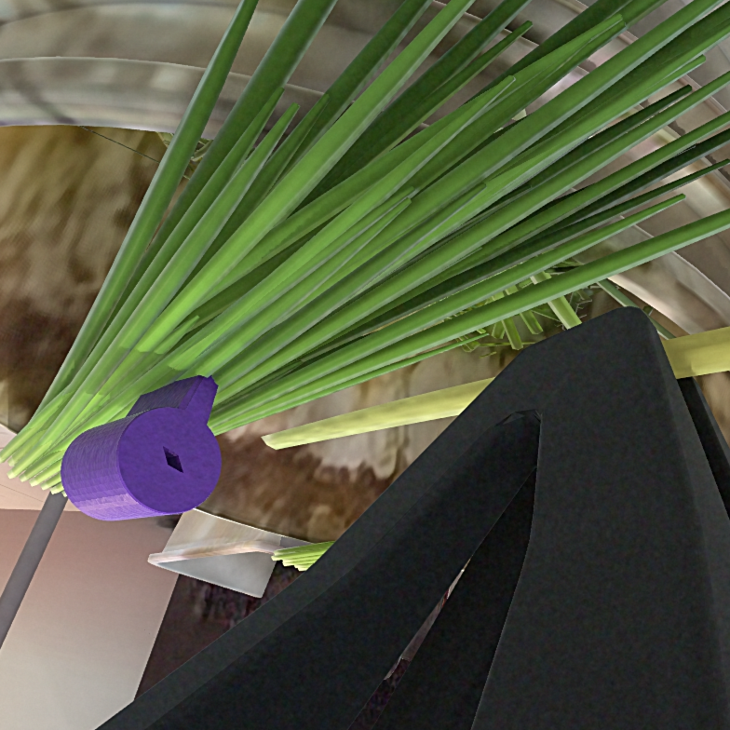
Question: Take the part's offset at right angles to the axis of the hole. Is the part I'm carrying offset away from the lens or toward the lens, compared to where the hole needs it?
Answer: It's offset away from the lens.
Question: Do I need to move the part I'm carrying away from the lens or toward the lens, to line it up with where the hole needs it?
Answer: I need to move it toward the lens.
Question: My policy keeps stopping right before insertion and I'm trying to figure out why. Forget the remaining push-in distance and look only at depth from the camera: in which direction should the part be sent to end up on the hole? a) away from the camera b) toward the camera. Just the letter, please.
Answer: b
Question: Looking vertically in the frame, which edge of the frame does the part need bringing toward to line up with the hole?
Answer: The top edge
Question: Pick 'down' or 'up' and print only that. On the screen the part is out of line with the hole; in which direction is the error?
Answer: down
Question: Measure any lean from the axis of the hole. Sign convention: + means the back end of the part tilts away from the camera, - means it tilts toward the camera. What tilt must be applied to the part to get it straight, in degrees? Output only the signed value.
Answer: +11
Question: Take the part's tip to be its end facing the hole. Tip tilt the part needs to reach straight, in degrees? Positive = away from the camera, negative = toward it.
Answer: -11°
